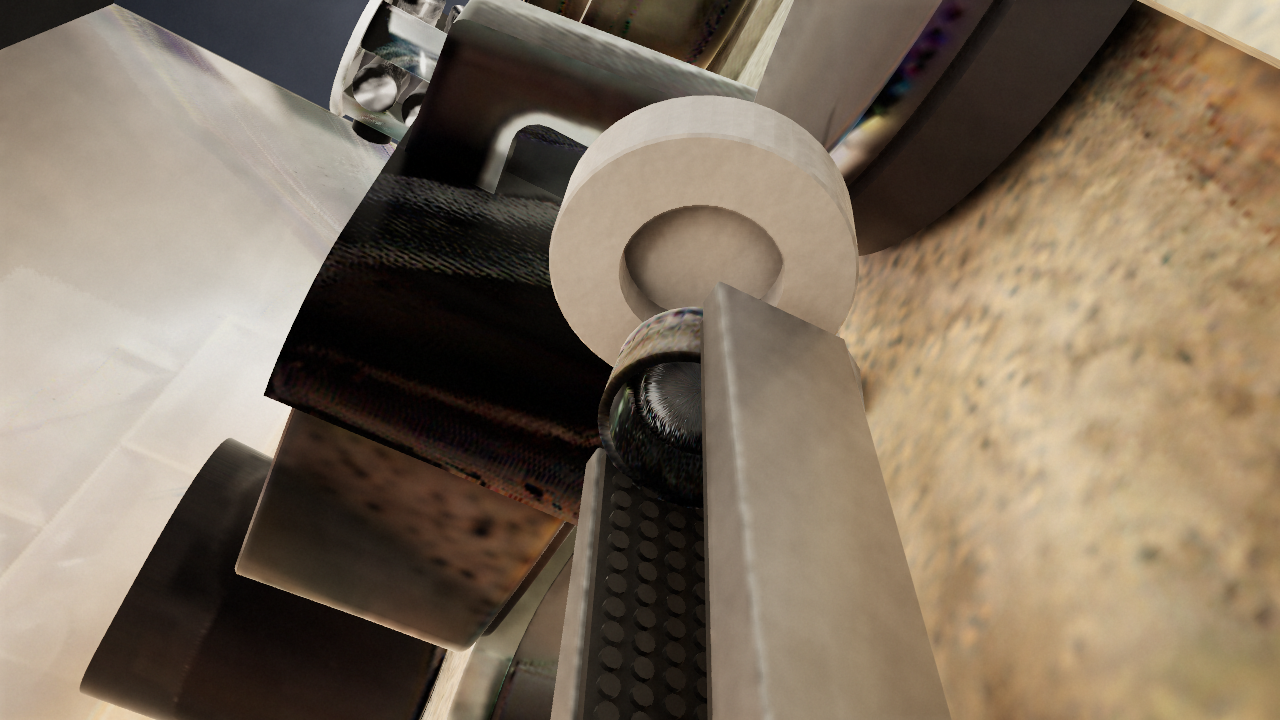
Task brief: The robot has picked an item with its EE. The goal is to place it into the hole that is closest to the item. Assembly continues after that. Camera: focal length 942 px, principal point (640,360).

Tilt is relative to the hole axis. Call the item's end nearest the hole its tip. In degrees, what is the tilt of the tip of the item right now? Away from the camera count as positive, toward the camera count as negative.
+4°
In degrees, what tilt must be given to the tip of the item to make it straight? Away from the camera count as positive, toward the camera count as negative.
-4°
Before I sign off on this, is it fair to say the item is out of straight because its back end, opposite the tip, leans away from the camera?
No
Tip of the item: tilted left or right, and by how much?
Right by 7°
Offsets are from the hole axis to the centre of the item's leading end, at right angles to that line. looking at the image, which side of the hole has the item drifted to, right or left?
right
